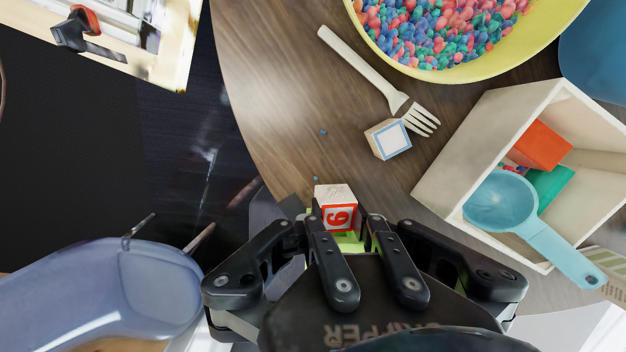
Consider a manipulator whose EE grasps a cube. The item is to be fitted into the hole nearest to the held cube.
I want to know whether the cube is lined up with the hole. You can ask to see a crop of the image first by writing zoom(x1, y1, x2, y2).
zoom(280, 170, 380, 270)
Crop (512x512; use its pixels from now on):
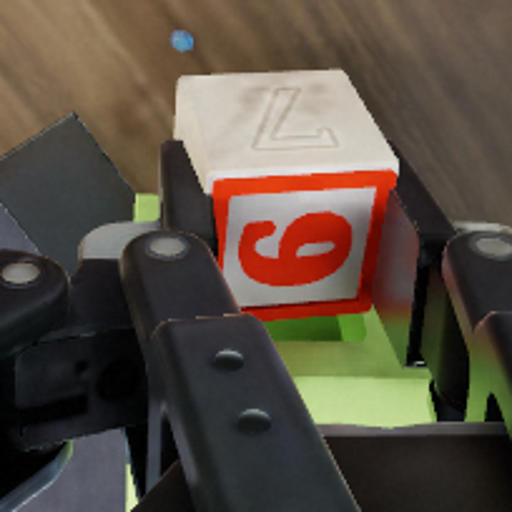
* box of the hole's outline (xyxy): [174, 216, 369, 341]
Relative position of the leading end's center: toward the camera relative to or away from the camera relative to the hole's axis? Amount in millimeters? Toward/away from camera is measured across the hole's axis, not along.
away, 1 mm
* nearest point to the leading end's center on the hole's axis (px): (265, 263)
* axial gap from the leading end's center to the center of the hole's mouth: 2 mm
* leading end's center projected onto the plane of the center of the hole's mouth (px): (264, 271)
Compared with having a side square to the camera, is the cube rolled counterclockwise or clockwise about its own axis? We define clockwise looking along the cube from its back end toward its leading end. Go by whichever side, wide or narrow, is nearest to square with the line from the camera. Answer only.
counterclockwise
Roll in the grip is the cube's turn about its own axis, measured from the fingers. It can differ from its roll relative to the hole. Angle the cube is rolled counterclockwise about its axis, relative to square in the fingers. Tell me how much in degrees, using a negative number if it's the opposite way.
6
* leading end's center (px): (265, 261)
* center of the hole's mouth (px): (264, 273)
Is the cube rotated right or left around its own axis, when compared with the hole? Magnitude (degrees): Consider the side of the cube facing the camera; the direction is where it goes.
right, 8°
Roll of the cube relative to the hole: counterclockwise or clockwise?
counterclockwise
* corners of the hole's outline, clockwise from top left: (174, 216), (338, 218), (369, 341), (176, 339)
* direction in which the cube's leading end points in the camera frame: [-0.04, 0.89, 0.46]
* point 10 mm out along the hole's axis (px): (268, 229)
